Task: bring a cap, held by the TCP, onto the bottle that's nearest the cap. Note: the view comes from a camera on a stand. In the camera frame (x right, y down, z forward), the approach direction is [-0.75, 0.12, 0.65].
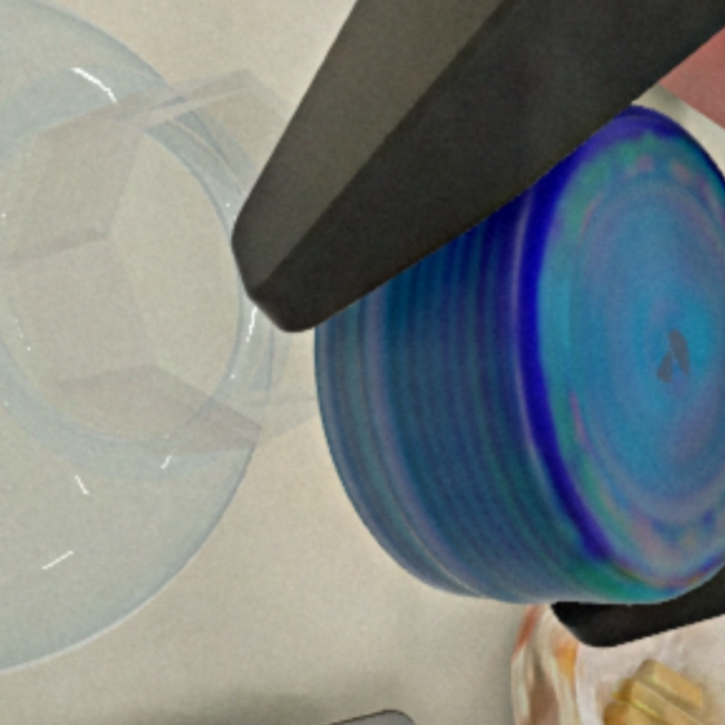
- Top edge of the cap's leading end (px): [438, 139]
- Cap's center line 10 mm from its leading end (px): [595, 354]
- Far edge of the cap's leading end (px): [601, 332]
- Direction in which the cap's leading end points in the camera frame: [-0.72, 0.08, 0.69]

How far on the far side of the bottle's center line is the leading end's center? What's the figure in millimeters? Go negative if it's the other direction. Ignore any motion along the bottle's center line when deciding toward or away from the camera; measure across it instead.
+8
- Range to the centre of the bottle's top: 8.7 cm

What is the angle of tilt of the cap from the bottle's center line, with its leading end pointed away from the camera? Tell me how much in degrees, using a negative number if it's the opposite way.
+3

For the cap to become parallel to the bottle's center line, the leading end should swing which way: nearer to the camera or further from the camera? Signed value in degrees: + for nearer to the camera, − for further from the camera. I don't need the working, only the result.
+3
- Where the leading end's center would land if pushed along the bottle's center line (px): [355, 384]
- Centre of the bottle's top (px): [253, 254]
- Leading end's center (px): [477, 366]

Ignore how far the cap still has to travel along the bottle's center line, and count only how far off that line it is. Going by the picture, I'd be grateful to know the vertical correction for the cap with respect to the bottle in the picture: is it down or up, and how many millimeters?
Up, 11 mm

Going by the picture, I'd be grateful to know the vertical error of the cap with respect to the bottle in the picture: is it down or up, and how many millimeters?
Down, 11 mm
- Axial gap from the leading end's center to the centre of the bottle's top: 12 mm
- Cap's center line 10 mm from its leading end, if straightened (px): [598, 348]
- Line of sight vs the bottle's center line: 44°
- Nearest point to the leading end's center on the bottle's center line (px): [375, 222]
